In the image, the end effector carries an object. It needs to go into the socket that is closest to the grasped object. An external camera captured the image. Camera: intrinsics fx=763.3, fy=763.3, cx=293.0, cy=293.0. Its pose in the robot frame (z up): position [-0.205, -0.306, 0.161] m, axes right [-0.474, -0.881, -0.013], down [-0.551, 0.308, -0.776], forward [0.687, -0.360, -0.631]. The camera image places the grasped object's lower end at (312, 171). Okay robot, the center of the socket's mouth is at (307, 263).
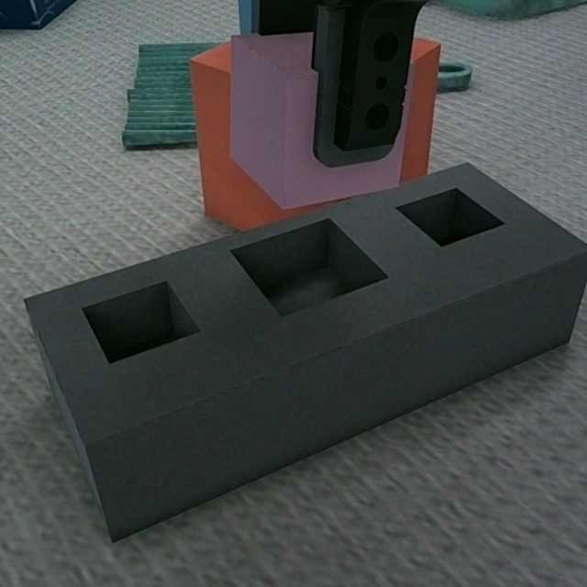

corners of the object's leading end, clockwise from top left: (228, 156), (337, 139), (401, 187), (282, 210)
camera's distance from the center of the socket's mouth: 23.7 cm
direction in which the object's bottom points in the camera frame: [-0.05, 0.83, 0.56]
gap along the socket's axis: 34.9 mm
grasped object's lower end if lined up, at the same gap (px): (307, 164)
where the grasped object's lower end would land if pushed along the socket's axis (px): (312, 271)

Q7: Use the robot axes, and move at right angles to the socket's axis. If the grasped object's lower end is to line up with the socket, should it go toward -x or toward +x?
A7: +x

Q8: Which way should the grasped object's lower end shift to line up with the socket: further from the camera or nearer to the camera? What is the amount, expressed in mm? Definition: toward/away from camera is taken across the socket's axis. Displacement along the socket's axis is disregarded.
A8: further, 4.1 mm

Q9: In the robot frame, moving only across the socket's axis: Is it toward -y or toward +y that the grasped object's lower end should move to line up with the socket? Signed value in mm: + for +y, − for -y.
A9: -0.7

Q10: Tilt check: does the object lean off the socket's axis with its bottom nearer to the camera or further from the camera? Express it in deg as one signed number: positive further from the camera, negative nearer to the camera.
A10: -5.2

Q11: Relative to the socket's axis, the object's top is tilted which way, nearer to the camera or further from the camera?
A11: further

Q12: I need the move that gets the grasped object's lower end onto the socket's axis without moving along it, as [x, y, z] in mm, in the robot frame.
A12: [4.3, -0.7, 0.0]

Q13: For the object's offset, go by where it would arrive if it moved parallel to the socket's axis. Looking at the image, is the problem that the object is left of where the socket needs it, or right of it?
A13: It's right of it.

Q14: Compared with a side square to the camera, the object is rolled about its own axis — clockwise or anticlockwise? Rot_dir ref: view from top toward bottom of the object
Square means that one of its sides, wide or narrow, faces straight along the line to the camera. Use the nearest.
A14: anticlockwise

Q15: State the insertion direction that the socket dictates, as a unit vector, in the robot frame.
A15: [0.00, 0.00, -1.00]

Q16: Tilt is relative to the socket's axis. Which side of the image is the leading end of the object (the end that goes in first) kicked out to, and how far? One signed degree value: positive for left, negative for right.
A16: 3.5°
